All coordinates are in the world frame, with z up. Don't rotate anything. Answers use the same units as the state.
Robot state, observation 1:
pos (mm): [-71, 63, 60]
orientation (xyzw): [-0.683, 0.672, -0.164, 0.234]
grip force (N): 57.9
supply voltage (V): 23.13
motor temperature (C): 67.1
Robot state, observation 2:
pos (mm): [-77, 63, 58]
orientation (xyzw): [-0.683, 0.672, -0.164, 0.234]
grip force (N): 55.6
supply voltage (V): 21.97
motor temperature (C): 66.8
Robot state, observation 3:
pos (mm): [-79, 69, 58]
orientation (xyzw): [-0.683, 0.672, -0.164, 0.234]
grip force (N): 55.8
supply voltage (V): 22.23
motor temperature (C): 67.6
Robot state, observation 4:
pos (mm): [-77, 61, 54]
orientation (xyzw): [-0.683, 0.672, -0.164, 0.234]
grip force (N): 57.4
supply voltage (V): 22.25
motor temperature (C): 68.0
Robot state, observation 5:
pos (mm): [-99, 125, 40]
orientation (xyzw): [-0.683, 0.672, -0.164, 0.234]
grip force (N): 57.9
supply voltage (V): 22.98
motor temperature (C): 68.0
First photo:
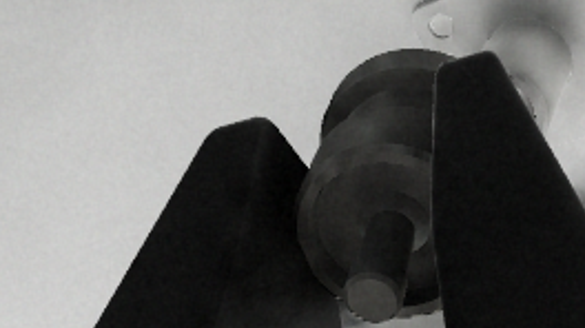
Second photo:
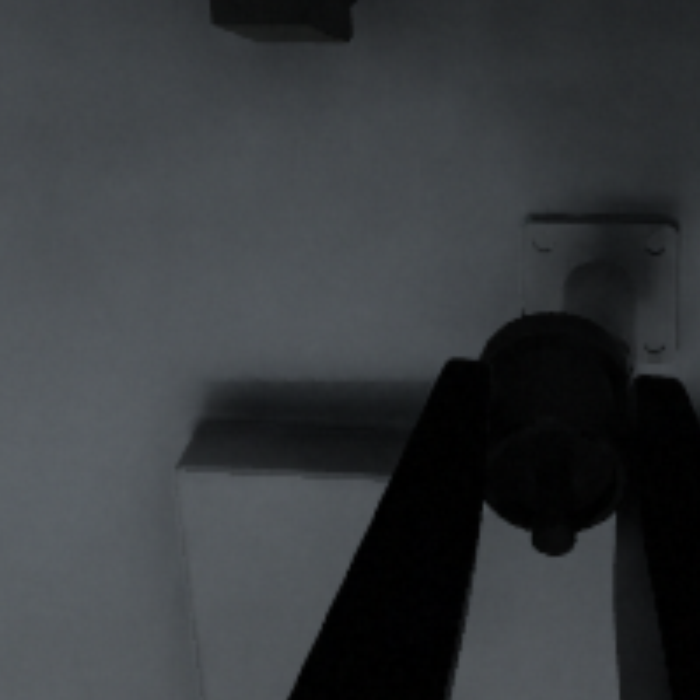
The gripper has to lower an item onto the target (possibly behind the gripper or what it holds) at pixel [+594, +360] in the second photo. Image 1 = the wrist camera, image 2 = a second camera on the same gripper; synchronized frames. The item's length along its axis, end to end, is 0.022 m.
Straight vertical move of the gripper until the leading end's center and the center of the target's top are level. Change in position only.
[0, 0, -7]
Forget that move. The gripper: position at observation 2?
[-77, 63, 58]
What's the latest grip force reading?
57.9 N
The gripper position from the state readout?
[-99, 125, 40]
